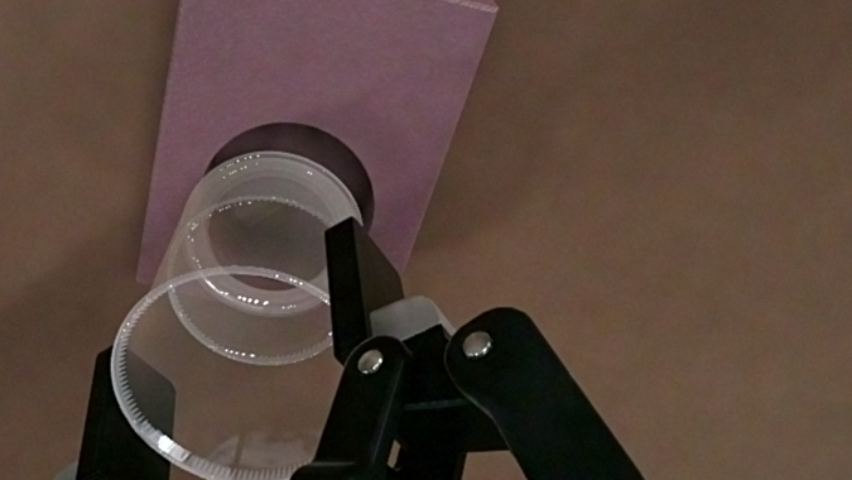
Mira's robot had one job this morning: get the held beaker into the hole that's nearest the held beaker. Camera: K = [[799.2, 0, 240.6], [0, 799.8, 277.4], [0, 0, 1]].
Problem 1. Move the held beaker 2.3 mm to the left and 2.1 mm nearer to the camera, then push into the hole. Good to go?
Not yet. That move goes the wrong way. Move the held beaker 2.3 mm to the right and 2.1 mm nearer to the camera. Then slide it straight in.
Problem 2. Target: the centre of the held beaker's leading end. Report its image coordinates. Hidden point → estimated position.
x=272, y=233
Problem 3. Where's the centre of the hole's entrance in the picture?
x=285, y=206
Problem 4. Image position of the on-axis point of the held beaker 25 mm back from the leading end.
x=264, y=276
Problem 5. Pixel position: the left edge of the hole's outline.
x=200, y=188
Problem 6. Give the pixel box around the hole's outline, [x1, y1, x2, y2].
[199, 122, 374, 282]
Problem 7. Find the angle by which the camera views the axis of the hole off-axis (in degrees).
25
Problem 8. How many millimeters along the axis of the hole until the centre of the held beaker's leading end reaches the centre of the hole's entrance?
15.1 mm
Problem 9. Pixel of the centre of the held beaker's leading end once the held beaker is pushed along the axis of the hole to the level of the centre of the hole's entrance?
x=277, y=211
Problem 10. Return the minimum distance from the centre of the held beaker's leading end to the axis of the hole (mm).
3.1
